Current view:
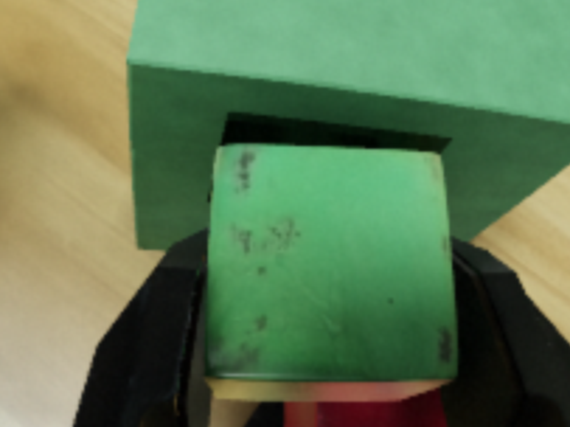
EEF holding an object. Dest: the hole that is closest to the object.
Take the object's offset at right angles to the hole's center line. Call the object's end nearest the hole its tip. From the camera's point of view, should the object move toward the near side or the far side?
Toward the far side.
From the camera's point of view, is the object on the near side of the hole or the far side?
The near side.
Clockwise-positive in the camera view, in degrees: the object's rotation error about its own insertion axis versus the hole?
-8°
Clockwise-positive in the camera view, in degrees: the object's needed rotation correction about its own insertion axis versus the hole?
8°
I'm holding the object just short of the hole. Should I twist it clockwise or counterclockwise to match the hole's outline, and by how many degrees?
Clockwise, 8 degrees.
